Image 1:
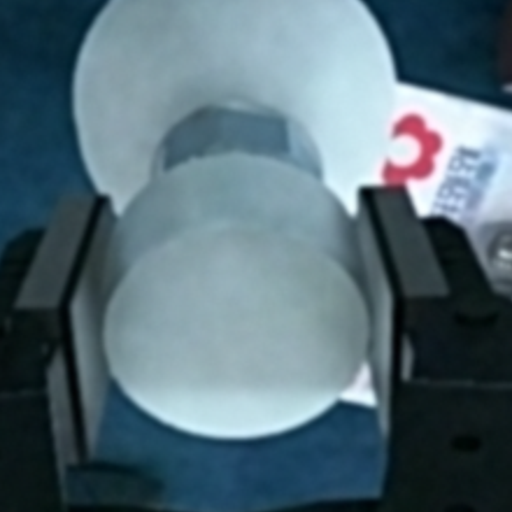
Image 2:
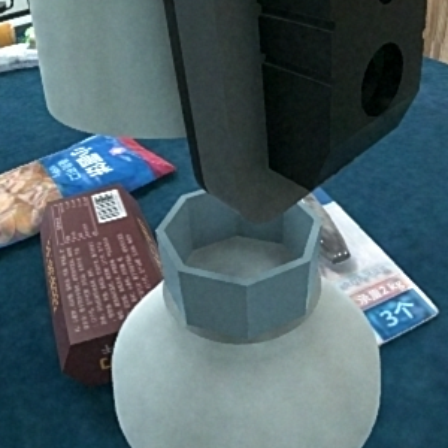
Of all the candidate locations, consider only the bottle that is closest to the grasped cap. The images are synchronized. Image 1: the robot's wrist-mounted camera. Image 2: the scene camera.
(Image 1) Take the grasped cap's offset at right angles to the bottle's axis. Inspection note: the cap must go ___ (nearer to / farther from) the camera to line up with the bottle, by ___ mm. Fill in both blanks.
Farther from, 10 mm

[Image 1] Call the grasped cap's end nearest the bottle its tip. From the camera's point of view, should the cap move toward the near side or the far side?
Toward the far side.

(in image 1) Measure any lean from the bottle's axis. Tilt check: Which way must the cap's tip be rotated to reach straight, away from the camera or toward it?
The tip must be rotated 1.5° away from the camera.

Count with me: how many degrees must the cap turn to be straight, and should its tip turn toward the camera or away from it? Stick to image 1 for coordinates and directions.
1.5 degrees, away from the camera.

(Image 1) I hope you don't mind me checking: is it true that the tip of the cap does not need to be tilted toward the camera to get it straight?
Yes
